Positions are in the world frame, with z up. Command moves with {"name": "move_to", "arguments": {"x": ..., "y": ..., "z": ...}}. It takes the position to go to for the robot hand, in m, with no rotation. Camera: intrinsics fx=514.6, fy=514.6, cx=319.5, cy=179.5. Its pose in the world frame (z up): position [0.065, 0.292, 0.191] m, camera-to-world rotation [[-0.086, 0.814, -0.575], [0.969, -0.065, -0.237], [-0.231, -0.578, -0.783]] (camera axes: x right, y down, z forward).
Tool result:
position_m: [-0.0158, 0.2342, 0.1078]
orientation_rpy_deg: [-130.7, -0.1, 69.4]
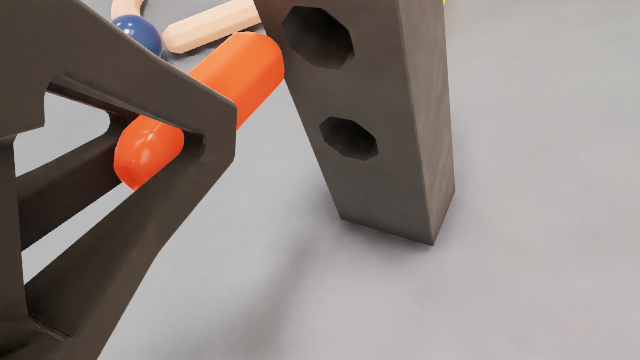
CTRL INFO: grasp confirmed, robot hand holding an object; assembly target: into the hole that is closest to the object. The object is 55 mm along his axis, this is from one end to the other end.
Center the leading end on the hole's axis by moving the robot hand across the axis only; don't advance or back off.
{"name": "move_to", "arguments": {"x": -0.0109, "y": 0.2467, "z": 0.1084}}
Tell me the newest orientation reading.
[-130.7, -0.1, 69.4]
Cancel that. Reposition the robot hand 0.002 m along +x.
{"name": "move_to", "arguments": {"x": -0.0138, "y": 0.2342, "z": 0.1078}}
